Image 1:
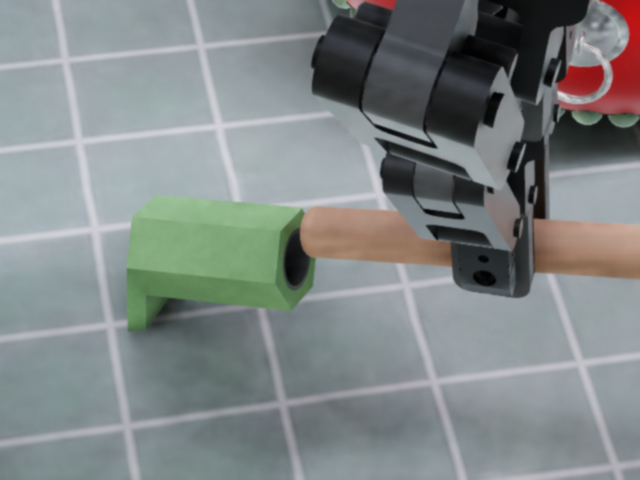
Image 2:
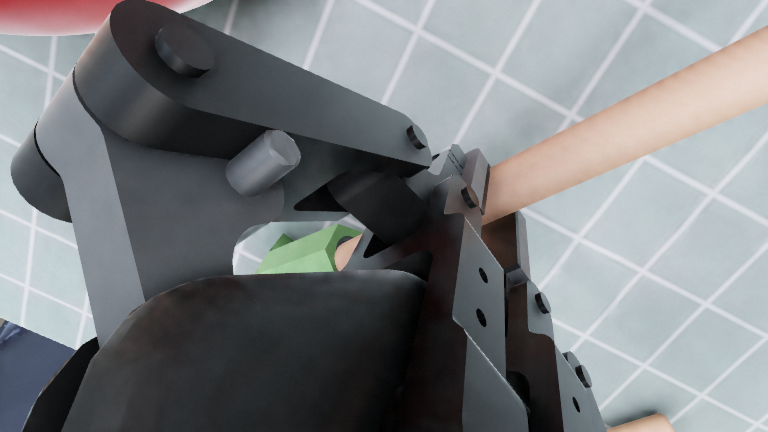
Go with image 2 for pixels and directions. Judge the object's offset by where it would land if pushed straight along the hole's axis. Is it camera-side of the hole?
Yes.
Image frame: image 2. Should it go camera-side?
No.
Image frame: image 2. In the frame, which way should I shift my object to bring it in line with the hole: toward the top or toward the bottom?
top
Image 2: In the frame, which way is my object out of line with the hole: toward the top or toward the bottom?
bottom
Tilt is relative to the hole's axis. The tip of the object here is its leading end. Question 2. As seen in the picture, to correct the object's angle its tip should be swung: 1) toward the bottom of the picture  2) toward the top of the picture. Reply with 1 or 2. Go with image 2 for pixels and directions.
2
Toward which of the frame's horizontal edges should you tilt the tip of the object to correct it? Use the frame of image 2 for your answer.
Toward the top edge
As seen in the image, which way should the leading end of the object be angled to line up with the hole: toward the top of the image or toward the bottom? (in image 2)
top
